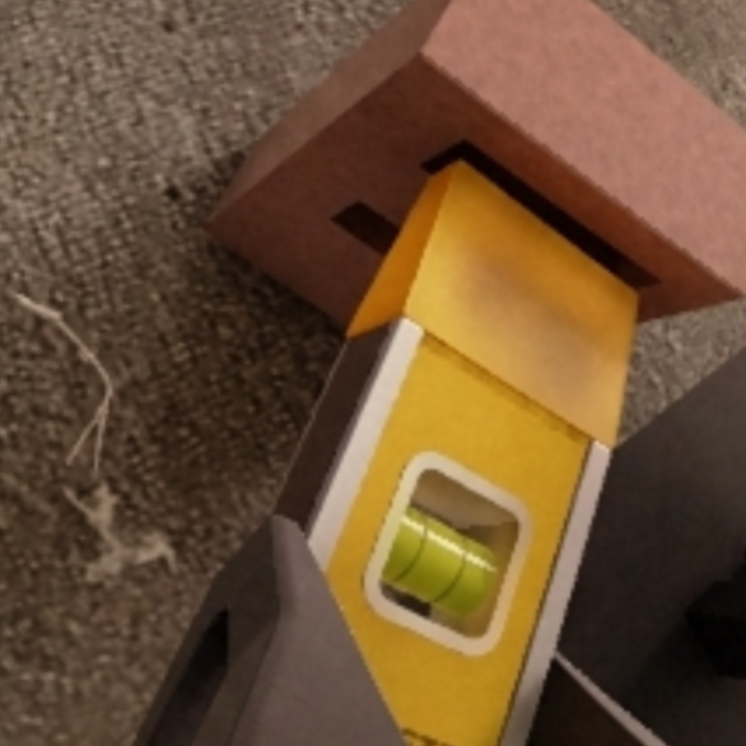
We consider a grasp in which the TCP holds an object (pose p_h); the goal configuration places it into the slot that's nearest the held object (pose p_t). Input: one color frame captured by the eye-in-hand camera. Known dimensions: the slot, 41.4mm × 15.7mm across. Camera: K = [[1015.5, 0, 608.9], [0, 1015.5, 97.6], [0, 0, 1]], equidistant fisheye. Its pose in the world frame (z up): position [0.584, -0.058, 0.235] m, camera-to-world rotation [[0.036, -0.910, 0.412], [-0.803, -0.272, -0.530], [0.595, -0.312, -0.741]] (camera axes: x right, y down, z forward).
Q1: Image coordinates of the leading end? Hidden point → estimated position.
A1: [538, 236]
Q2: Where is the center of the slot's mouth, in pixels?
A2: [541, 225]
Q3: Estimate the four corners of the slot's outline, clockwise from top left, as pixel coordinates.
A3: [418, 165], [464, 138], [662, 282], [606, 297]
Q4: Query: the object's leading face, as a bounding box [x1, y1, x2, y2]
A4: [430, 156, 640, 305]
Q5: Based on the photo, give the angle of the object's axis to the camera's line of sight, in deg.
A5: 56°
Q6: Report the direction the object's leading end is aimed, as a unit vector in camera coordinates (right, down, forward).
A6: [0.25, -0.70, 0.67]
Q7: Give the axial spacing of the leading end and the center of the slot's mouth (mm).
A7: 2.9 mm
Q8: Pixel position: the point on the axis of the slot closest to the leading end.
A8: [534, 239]
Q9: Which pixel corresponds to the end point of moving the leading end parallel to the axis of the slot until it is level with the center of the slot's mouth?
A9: [544, 221]
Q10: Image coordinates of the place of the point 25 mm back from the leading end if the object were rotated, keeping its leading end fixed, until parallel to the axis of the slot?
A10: [478, 372]
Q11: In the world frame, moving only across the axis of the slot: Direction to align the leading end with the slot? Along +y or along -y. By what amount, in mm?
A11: -y, 0.3 mm
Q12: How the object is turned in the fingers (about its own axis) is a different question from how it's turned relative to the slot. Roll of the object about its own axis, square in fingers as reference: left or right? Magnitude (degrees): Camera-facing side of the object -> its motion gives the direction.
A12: 0°
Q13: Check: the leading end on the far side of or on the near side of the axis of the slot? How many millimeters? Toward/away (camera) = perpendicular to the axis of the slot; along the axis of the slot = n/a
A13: Near side, 1.6 mm
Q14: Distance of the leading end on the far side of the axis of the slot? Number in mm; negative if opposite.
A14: -1.6
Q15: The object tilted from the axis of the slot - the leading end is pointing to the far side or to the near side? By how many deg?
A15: Far side, 7°
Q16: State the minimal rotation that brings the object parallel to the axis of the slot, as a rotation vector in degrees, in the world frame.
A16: [-3, -7, 0]
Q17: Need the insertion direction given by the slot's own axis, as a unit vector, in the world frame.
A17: [0.93, -0.37, 0.00]
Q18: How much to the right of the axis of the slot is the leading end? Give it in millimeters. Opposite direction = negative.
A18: 0.3
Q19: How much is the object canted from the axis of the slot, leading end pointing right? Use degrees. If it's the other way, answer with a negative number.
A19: -3
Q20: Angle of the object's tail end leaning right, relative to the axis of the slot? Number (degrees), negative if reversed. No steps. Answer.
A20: 3
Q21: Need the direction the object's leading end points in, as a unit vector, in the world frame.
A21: [0.92, -0.36, -0.13]
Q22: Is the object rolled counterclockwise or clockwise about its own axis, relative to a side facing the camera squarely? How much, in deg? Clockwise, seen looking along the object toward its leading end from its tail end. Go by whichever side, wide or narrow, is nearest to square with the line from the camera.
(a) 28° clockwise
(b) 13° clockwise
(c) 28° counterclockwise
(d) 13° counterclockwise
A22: a
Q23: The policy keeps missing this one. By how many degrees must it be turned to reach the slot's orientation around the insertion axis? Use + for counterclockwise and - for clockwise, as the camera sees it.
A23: 3°
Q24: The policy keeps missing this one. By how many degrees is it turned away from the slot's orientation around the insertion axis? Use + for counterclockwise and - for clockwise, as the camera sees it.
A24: -3°
